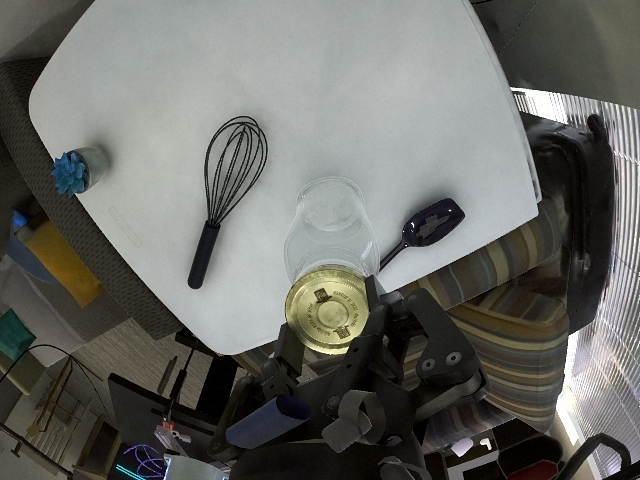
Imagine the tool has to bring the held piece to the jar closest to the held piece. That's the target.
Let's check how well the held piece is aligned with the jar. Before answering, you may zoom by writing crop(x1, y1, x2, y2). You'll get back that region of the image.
crop(250, 210, 390, 350)
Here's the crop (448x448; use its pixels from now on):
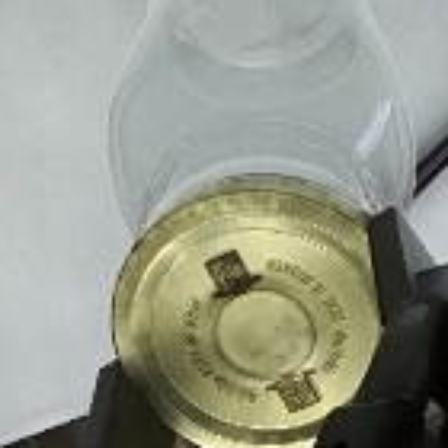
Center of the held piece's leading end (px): (267, 314)
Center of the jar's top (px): (264, 262)
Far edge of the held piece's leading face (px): (264, 438)
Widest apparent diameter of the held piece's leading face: 297 px
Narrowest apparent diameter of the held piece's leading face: 264 px
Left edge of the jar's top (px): (137, 263)
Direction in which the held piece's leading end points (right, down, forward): [0.15, -0.22, 0.96]
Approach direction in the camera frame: [0.03, -0.47, 0.88]
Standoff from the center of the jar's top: 18.5 mm
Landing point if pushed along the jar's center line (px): (266, 262)

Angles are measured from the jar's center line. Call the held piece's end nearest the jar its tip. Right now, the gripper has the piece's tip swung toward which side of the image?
Right

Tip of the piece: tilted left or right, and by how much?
Right by 7°

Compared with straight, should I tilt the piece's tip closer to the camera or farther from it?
Closer to the camera.

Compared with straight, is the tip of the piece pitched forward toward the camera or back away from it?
The tip is pitched back away from the camera.
